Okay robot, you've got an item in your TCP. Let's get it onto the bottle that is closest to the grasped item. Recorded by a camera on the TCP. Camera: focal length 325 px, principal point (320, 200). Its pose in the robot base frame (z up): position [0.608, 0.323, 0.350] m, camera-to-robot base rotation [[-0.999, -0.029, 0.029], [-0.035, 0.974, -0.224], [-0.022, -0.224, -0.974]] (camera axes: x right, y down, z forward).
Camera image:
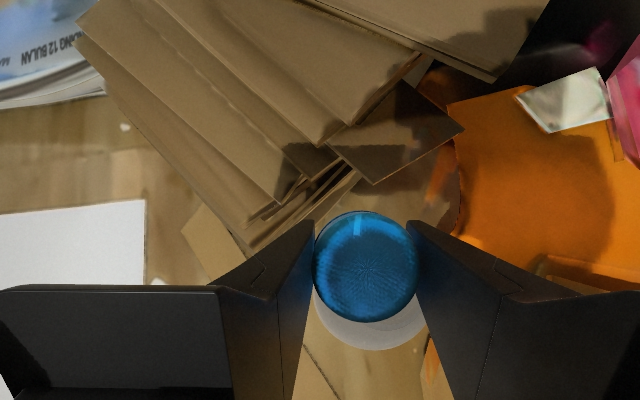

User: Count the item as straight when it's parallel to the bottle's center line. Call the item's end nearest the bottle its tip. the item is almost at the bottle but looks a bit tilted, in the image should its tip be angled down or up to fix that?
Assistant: its tip should be angled down.
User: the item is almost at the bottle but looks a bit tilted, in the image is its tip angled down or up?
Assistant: its tip is angled up.
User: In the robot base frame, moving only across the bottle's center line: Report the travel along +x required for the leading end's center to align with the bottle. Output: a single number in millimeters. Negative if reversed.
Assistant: -11.5
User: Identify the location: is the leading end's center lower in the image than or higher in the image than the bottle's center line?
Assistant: Higher
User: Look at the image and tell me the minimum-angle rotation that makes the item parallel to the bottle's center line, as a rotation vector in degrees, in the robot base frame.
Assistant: [12, 1, 0]
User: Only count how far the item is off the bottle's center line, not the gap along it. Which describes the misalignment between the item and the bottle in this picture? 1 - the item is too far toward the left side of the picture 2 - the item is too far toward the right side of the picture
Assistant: 1
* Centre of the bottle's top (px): (388, 287)
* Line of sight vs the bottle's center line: 10°
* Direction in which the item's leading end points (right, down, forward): [0.01, 0.02, 1.00]
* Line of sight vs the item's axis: 12°
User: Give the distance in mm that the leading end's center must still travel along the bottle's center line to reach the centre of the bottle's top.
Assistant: Hard to tell from nearly end-on: about 11 to 24 mm. A look from the side would help.
